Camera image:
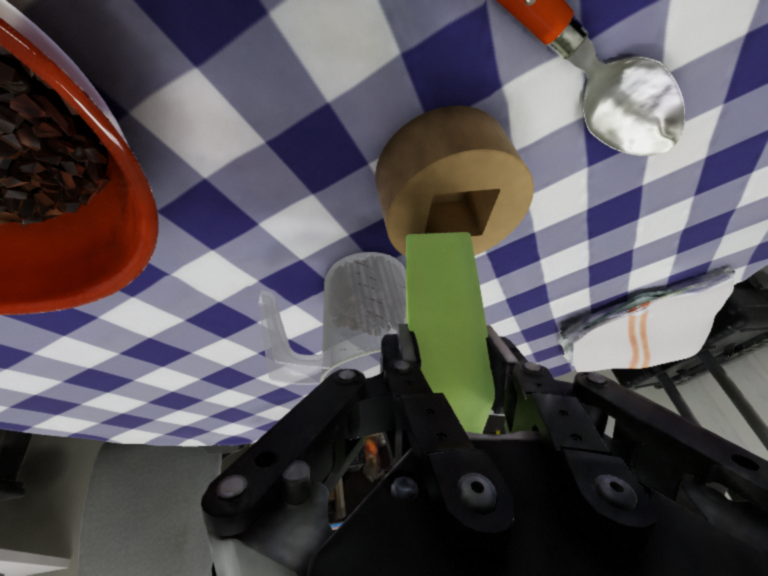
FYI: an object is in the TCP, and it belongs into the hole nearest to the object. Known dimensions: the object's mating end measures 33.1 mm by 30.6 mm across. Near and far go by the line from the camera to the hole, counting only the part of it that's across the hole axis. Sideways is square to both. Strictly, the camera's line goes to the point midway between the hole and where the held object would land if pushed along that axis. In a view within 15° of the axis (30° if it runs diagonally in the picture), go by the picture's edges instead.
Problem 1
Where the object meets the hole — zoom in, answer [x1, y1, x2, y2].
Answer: [280, 120, 640, 480]
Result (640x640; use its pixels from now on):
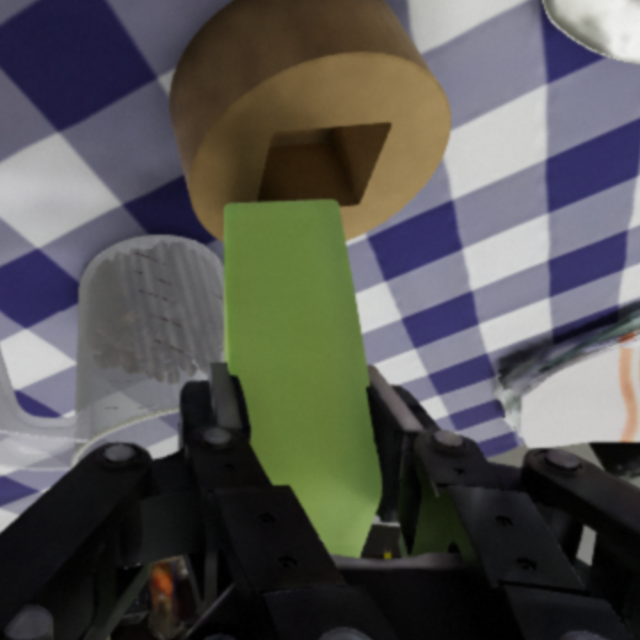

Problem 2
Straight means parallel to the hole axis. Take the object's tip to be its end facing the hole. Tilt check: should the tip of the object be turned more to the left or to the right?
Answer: left

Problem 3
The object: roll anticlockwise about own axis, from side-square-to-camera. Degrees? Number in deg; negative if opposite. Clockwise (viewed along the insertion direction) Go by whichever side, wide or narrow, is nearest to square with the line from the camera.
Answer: -7

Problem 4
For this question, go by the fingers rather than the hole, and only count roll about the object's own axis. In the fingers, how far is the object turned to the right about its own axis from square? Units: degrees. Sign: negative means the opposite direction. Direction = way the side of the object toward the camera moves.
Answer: -5

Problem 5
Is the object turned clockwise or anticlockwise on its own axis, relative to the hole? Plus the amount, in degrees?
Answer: anticlockwise, 6 degrees

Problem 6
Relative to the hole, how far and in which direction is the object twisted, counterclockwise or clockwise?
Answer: It's twisted 6° counterclockwise.

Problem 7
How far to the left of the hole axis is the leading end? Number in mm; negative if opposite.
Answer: 18
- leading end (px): (277, 231)
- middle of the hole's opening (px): (319, 171)
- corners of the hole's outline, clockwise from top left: (270, 131), (392, 121), (361, 204), (254, 215)
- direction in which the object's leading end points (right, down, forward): [0.00, -0.83, 0.56]
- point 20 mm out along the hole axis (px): (339, 217)

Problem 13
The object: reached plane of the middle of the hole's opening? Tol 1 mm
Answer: no
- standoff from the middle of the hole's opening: 19 mm
